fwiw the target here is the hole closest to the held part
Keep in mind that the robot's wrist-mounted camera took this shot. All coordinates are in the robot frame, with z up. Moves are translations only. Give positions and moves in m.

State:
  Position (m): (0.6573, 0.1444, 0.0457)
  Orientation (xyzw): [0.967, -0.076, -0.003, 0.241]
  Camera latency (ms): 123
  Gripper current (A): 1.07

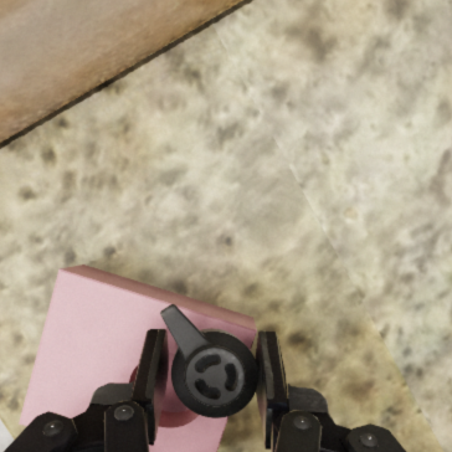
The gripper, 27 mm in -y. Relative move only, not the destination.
(0.0000, -0.0270, 0.0000)
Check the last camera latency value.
123 ms
